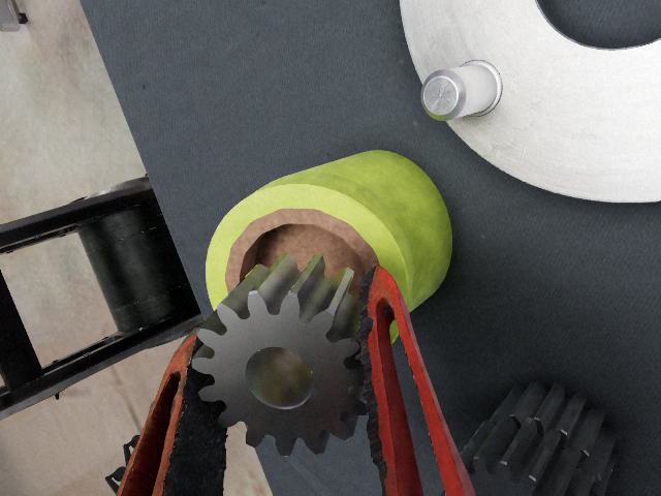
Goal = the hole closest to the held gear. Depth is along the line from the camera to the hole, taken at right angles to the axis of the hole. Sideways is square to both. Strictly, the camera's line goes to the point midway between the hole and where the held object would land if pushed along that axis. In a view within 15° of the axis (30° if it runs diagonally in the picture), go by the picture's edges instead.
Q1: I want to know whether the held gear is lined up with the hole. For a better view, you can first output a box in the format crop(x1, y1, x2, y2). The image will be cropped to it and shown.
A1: crop(160, 140, 460, 440)
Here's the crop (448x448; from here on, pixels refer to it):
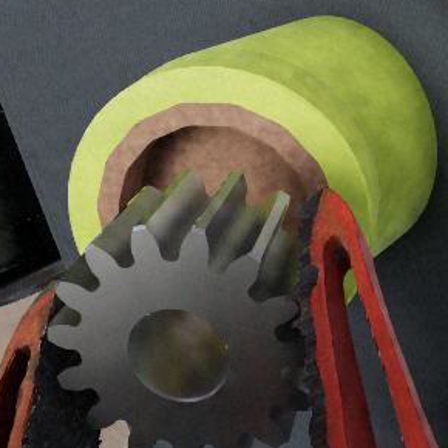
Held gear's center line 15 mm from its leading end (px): [196, 321]

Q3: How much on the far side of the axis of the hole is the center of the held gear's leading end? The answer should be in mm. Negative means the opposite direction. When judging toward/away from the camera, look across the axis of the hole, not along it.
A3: -6.2

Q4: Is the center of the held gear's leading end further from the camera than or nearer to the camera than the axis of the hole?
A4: Nearer
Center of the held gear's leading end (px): [219, 279]
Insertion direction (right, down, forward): [0.21, -0.32, 0.92]
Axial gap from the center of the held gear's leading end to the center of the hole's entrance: 30.0 mm
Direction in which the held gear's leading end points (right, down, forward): [0.20, -0.32, 0.93]

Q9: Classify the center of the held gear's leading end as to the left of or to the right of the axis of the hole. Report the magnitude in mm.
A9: 6.8 mm right

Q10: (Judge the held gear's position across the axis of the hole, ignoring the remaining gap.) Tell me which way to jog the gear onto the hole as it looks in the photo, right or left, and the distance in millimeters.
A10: Left, 6.8 millimeters
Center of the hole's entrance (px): [214, 221]

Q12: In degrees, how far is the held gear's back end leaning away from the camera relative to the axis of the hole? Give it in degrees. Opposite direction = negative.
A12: 0
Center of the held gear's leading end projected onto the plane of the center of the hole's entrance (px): [254, 215]
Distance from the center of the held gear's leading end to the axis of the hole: 9.2 mm
